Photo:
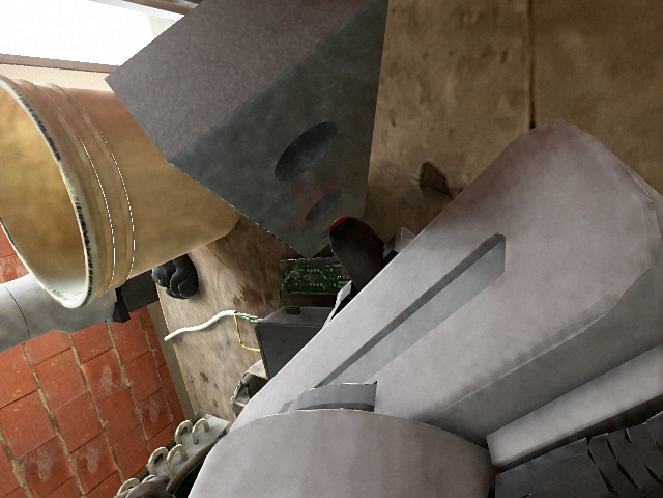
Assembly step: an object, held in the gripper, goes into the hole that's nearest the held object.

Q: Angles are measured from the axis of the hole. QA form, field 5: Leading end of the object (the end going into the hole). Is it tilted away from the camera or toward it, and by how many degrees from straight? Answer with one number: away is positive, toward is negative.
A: 14.0°
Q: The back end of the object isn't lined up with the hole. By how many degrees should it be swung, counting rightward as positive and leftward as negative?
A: +2.6°
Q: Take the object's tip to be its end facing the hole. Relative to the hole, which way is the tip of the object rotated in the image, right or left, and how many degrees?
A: Right, 2.6 degrees
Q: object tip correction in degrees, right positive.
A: -2.6
